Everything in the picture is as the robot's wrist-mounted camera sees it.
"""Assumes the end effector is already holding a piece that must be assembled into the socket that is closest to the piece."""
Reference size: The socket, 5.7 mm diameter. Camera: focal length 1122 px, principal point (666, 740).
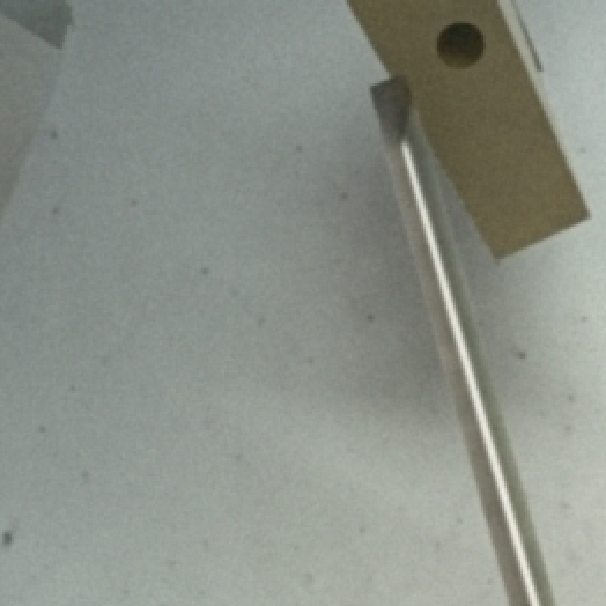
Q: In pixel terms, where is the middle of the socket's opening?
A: (460, 46)
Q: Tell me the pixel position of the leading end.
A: (387, 81)
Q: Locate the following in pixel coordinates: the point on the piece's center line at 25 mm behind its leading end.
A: (445, 290)
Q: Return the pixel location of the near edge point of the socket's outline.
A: (454, 23)
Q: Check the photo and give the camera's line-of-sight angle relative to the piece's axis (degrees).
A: 53
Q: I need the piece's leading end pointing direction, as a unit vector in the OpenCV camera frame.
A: [-0.27, -0.96, 0.08]
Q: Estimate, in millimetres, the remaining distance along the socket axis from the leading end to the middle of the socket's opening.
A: 6.1 mm
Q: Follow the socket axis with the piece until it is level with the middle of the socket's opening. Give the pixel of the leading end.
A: (376, 43)
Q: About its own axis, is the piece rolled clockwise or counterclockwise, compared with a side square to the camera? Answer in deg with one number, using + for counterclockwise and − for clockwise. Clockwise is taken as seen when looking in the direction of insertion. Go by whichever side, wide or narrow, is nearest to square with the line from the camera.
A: 14
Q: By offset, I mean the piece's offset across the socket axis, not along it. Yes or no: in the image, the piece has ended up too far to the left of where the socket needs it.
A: Yes
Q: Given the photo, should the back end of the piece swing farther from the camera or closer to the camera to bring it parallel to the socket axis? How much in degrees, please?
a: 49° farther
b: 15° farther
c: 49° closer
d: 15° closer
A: d
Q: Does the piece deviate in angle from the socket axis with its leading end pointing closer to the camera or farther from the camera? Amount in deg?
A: 15° closer
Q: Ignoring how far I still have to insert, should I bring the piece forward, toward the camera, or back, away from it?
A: I should bring it back.
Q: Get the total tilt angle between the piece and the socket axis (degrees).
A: 15
